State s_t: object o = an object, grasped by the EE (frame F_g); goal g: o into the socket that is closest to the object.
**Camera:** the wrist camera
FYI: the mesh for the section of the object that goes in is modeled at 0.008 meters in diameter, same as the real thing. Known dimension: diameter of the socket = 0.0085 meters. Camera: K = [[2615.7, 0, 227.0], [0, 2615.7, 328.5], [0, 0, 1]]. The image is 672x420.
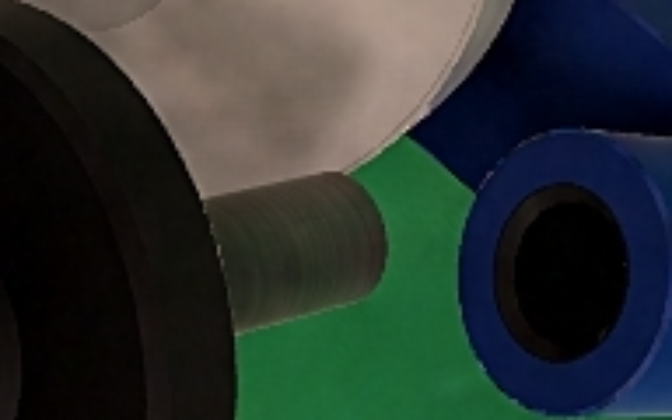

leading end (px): (346, 235)
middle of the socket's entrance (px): (560, 271)
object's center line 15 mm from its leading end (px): (162, 281)
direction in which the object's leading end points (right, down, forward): [0.72, -0.19, 0.67]
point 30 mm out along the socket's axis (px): (176, 267)
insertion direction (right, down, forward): [0.74, -0.01, 0.68]
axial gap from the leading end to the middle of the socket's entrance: 8 mm
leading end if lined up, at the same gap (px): (472, 270)
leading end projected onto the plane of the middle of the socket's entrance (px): (434, 237)
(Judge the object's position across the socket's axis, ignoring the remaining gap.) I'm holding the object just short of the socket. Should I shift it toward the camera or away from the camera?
I should shift it toward the camera.
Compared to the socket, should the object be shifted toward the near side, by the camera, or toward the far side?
Toward the near side, 10 mm.
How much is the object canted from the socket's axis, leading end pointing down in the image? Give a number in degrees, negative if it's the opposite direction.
-11
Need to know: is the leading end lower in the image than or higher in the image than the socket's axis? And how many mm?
2 mm higher
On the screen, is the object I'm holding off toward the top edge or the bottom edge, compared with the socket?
top
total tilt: 11°
